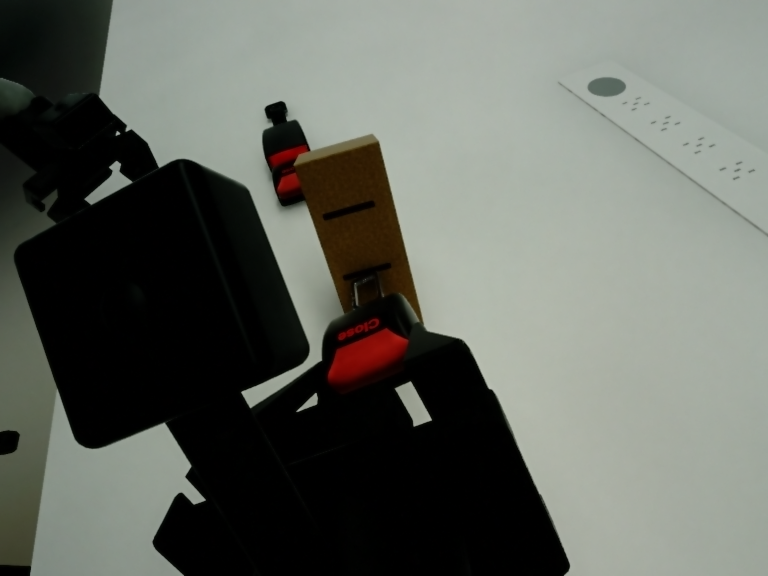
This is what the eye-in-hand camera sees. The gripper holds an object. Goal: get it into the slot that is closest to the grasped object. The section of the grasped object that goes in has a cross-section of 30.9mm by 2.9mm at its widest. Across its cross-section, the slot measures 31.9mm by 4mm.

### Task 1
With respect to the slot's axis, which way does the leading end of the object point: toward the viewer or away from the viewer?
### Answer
toward
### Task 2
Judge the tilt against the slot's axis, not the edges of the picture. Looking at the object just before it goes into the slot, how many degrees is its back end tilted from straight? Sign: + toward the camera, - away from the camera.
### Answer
-10°
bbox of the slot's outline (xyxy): [342, 263, 391, 280]
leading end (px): (364, 276)
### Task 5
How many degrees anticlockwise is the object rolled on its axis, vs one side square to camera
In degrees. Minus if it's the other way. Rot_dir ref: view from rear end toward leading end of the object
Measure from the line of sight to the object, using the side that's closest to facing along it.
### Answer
20
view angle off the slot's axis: 24°
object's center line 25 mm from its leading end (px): (367, 299)
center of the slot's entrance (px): (367, 271)
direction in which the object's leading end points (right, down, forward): [-0.12, -0.58, 0.80]
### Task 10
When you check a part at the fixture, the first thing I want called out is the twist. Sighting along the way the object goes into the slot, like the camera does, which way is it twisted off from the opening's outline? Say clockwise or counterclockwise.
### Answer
counterclockwise
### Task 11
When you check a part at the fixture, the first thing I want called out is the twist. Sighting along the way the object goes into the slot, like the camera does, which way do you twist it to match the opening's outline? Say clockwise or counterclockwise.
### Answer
clockwise
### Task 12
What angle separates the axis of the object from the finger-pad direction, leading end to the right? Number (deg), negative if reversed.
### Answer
-2
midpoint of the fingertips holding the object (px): (373, 352)
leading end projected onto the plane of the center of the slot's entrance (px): (364, 274)
